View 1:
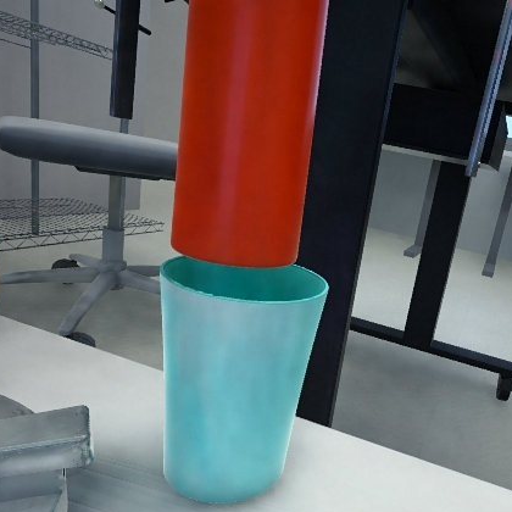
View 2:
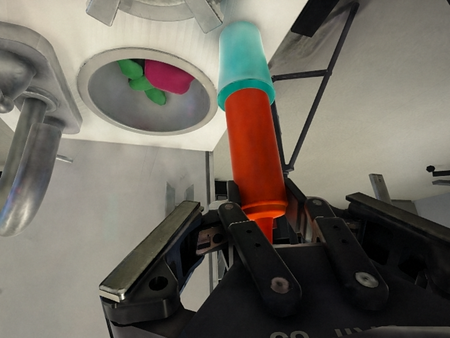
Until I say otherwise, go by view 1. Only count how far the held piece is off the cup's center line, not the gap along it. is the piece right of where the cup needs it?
no

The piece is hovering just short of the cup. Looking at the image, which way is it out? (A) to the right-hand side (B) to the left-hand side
B

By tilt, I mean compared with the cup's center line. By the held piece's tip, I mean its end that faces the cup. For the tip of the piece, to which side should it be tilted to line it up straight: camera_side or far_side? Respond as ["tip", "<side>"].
["tip", "far_side"]

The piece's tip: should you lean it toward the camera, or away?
away
